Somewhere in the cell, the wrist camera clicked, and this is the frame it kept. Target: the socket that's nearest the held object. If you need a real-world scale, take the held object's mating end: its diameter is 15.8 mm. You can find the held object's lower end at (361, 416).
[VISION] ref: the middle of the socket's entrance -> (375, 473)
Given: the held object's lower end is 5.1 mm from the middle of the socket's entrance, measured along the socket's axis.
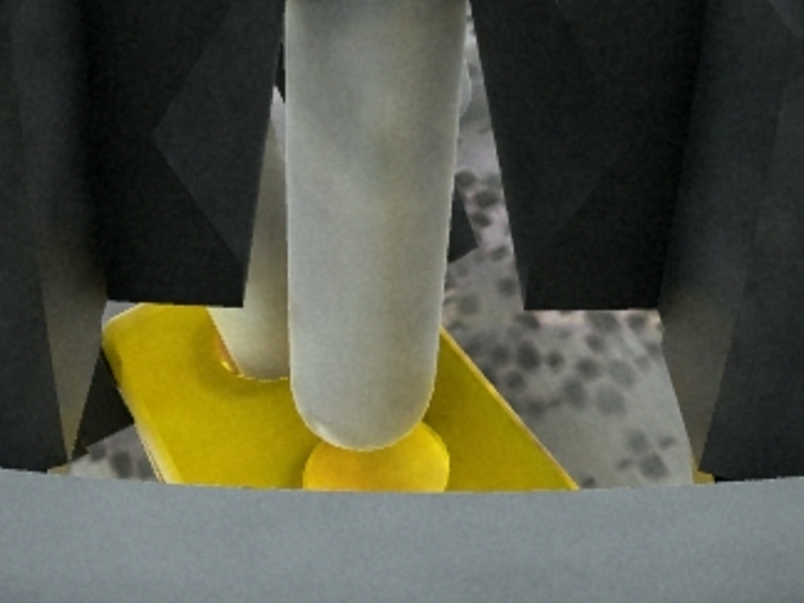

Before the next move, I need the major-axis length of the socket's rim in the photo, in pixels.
141 px
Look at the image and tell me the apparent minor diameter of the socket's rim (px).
112 px
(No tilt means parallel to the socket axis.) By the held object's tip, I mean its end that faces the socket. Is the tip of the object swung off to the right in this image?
No.
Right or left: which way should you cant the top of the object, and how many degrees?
Left, 16 degrees
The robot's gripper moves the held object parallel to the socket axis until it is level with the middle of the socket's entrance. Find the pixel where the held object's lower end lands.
(370, 440)
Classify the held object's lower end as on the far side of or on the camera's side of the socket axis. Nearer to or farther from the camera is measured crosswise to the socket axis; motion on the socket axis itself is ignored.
Far side
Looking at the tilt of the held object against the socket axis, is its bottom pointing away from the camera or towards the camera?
Towards
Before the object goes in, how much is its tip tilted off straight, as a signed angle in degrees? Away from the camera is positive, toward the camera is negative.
-4°
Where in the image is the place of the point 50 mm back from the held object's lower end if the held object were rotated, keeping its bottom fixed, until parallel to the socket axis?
(233, 82)
